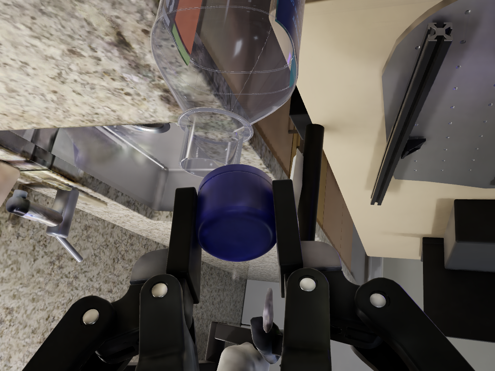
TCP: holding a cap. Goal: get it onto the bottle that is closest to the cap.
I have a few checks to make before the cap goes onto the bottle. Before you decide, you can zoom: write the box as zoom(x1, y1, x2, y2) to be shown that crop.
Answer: zoom(150, 110, 370, 330)
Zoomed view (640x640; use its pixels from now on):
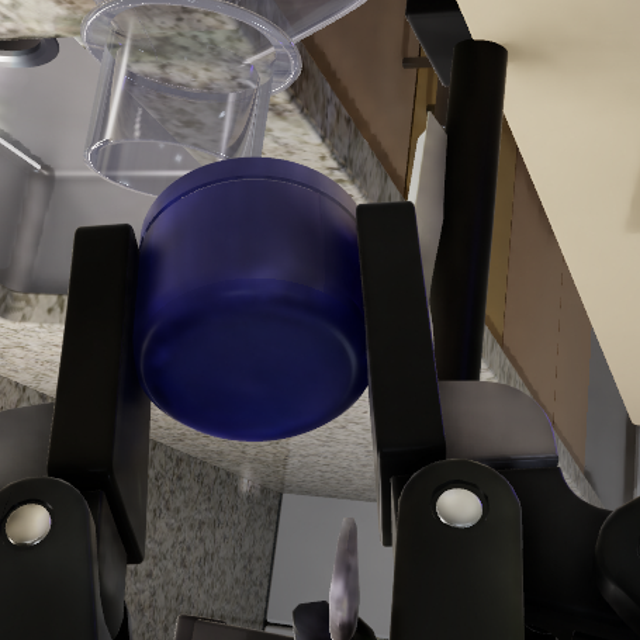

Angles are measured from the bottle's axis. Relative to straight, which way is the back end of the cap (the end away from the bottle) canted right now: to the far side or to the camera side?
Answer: Camera side

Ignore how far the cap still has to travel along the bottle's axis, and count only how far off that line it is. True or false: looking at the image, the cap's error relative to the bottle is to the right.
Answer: True

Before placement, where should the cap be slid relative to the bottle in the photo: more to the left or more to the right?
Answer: It should be slid more to the left.

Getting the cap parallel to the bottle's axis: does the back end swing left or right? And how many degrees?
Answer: left, 4°

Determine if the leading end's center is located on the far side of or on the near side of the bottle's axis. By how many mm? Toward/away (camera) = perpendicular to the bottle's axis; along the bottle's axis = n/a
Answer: near side, 7.5 mm

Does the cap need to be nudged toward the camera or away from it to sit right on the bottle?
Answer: Away from it

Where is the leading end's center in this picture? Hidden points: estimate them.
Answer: x=254, y=244

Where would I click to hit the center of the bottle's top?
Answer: x=170, y=171

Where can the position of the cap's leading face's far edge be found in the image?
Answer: x=243, y=323

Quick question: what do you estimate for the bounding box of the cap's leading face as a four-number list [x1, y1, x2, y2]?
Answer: [140, 155, 368, 323]

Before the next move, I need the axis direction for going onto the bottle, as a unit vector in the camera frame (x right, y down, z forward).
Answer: [0.13, -0.94, 0.31]

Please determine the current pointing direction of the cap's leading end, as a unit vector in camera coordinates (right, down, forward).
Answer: [-0.02, -0.66, 0.75]

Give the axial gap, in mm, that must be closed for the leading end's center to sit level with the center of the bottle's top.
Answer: 11.1 mm

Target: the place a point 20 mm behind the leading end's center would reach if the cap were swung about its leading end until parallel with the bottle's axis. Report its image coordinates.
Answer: x=232, y=390

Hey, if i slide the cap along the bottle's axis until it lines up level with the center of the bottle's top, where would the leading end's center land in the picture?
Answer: x=265, y=168
